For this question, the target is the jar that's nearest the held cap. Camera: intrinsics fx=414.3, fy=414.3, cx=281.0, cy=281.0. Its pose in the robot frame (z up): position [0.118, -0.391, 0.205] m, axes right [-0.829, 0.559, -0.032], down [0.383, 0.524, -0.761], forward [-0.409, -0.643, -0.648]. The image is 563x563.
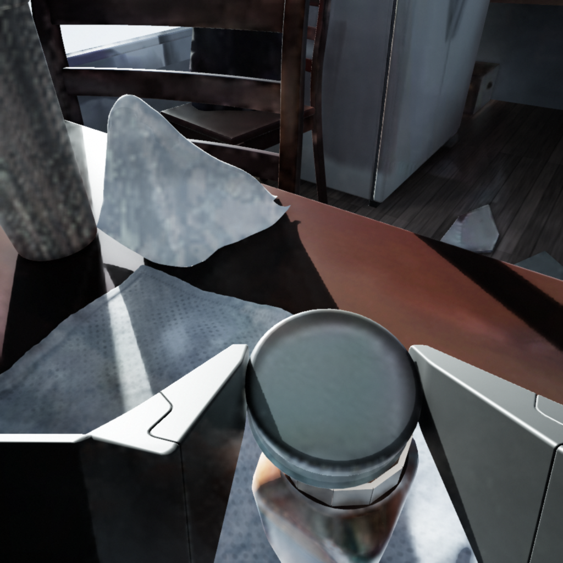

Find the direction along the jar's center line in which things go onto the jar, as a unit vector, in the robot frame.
[0.00, 0.00, -1.00]
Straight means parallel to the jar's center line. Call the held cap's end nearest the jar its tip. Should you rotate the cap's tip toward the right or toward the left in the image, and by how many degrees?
Toward the right, 3°
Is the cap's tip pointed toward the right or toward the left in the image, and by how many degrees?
Toward the left, 3°
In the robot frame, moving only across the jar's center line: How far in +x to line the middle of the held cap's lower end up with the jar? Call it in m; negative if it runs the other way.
-0.0021
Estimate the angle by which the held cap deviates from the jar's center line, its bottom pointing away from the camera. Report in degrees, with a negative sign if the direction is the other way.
+8
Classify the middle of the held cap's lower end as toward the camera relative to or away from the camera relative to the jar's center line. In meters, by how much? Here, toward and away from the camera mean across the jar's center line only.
Away, 0.0012 m
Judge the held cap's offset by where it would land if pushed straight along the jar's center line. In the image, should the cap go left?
No
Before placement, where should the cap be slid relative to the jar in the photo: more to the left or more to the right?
It should be slid more to the right.
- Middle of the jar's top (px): (342, 421)
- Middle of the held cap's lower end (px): (328, 401)
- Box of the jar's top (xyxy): [275, 367, 411, 491]
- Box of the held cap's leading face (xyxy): [246, 333, 411, 489]
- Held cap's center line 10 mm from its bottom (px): (331, 383)
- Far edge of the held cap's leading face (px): (336, 334)
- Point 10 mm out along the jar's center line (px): (345, 399)
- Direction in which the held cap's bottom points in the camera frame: [0.00, 0.66, 0.75]
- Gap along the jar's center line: 0.0066 m
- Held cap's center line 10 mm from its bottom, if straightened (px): (329, 377)
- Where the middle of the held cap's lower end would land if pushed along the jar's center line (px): (327, 415)
